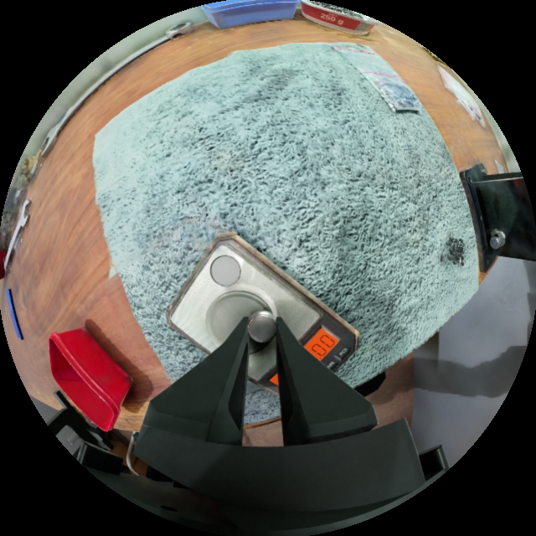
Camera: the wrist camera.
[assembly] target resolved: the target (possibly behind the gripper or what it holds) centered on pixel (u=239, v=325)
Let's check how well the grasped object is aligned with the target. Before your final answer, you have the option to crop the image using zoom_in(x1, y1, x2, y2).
zoom_in(150, 200, 340, 390)
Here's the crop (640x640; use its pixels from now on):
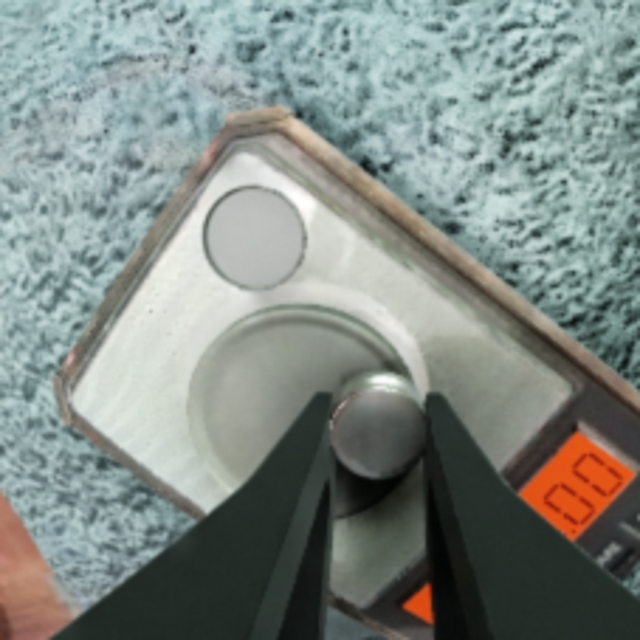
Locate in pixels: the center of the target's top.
(301, 422)
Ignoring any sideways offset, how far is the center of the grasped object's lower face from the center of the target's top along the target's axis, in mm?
3.6 mm
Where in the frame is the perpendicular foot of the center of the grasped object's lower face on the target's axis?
(298, 430)
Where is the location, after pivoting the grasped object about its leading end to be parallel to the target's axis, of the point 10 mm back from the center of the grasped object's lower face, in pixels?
(378, 437)
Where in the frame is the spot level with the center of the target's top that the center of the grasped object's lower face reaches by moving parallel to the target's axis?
(379, 406)
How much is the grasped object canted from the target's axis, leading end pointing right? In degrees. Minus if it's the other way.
+1
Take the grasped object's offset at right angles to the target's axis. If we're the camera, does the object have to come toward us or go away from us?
away from us
